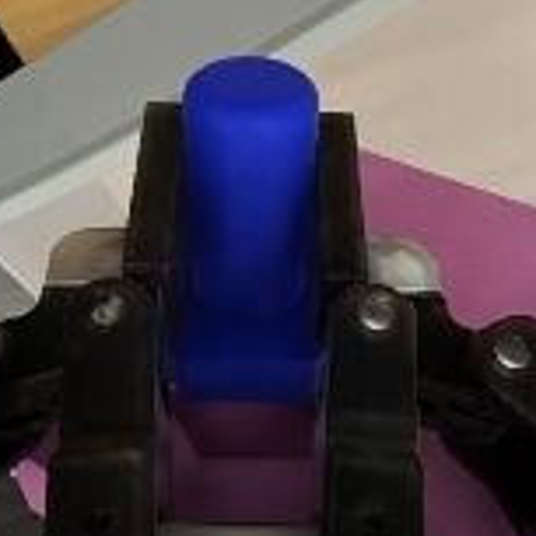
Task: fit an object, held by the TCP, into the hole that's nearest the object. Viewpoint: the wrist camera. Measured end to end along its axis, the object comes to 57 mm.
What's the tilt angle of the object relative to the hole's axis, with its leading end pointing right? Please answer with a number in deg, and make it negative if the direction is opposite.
0
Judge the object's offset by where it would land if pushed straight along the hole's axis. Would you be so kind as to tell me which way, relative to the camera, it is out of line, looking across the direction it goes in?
Away from the camera
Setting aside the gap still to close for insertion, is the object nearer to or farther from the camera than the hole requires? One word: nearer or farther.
farther
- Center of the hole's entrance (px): (266, 367)
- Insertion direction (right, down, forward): [-0.05, 0.70, 0.71]
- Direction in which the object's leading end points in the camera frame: [-0.05, 0.71, 0.71]
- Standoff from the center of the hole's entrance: 2 mm
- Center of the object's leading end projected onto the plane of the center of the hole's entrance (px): (248, 329)
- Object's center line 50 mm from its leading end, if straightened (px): (252, 120)
